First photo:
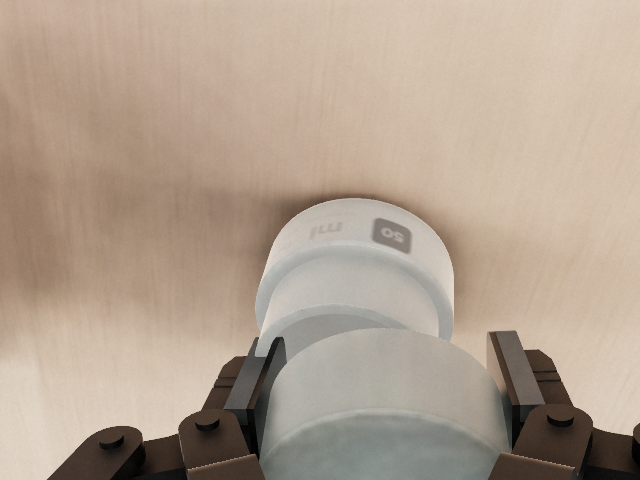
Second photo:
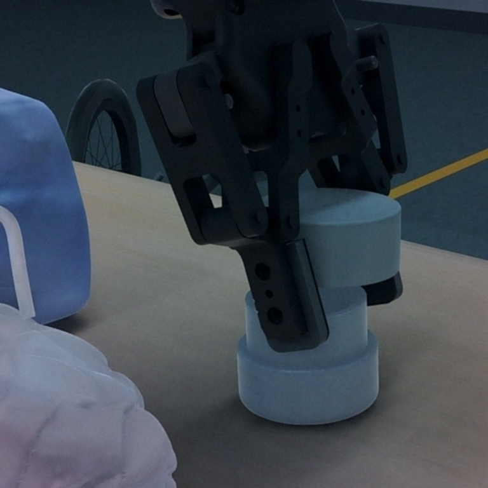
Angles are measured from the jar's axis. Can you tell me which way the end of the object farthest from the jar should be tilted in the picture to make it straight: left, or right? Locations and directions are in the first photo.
Left

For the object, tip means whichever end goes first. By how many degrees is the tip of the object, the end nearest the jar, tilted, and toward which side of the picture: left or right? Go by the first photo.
4° to the left

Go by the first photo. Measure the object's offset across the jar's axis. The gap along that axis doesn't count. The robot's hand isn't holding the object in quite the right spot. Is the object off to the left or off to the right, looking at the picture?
It's off to the right.

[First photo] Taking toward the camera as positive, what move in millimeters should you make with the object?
1.7 mm
